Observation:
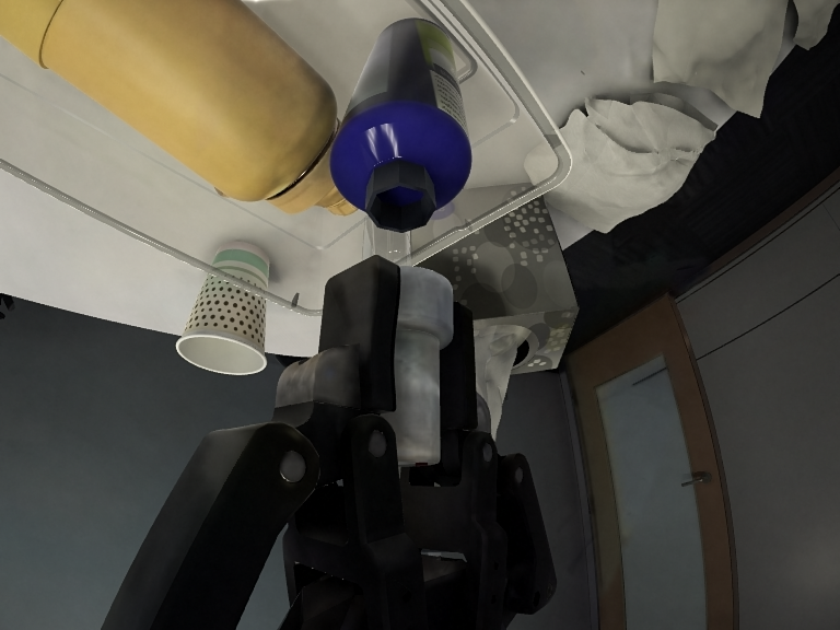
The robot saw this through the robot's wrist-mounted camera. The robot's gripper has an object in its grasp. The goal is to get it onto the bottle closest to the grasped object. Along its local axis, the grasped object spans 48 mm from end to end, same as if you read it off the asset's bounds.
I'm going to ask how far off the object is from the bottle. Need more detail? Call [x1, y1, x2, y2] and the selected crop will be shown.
[160, 120, 650, 610]
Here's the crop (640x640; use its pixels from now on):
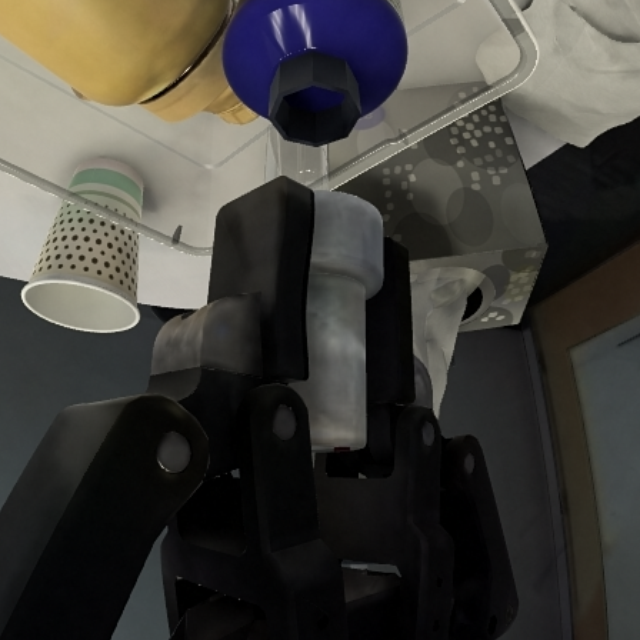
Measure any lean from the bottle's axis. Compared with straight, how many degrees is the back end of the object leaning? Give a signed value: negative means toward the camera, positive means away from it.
+4°
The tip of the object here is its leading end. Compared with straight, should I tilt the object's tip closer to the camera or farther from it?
Farther from the camera.
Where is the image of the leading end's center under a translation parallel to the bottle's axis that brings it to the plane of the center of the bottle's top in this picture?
(316, 130)
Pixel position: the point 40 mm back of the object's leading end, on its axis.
(321, 409)
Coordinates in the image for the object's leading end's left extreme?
(255, 225)
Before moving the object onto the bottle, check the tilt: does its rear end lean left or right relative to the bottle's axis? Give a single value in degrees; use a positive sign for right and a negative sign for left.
-1
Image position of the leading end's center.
(318, 224)
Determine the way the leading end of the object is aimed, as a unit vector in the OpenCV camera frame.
[-0.03, -0.90, 0.44]
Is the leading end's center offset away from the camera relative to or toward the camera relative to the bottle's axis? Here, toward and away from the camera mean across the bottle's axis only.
away
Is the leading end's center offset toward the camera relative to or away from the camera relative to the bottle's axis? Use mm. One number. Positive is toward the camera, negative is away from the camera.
-5
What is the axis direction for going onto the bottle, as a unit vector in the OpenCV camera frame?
[-0.05, -0.86, 0.50]
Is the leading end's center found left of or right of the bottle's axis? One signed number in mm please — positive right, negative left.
0
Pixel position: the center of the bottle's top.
(314, 116)
